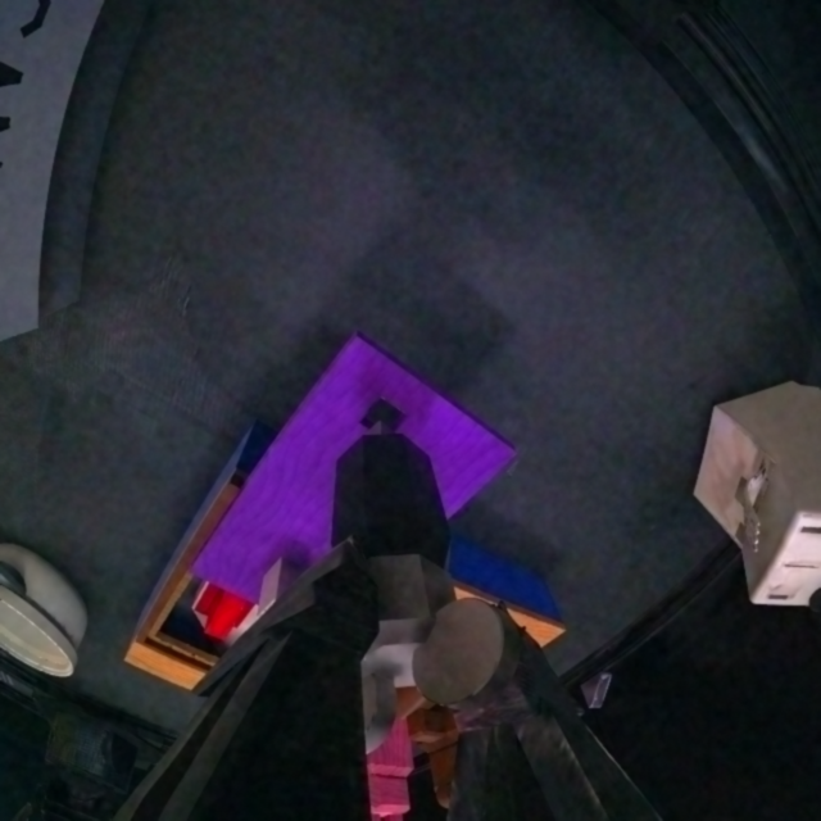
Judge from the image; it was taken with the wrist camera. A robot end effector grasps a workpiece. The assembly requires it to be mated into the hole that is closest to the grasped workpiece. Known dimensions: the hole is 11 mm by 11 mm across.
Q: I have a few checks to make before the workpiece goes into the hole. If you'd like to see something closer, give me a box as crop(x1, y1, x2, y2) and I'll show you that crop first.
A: crop(300, 370, 440, 510)
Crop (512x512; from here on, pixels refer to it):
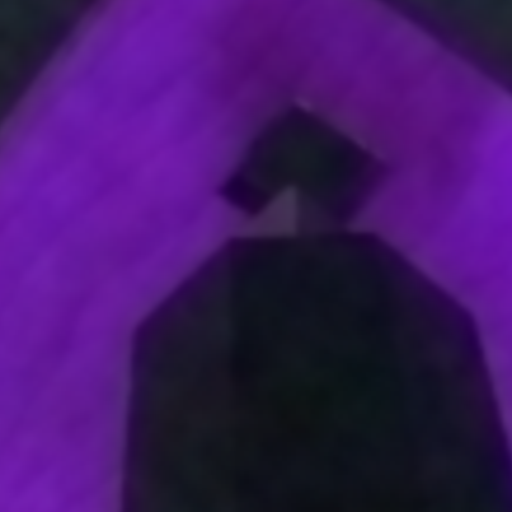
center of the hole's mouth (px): (306, 182)
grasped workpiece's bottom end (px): (291, 231)
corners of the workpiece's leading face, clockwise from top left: (229, 233), (290, 175), (354, 228), (293, 284)
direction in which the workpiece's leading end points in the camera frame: [-0.11, -0.43, 0.90]
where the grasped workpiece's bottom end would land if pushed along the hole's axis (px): (291, 225)

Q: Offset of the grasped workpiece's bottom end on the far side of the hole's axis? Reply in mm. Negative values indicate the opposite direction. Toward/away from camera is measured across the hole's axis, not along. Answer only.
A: 4

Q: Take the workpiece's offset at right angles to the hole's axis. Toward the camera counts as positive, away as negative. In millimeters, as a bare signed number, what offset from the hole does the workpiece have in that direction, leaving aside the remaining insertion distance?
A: -4

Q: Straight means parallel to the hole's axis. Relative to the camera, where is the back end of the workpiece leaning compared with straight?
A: Toward the camera

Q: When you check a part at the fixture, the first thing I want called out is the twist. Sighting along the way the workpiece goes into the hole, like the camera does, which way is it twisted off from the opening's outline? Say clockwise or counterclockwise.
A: clockwise
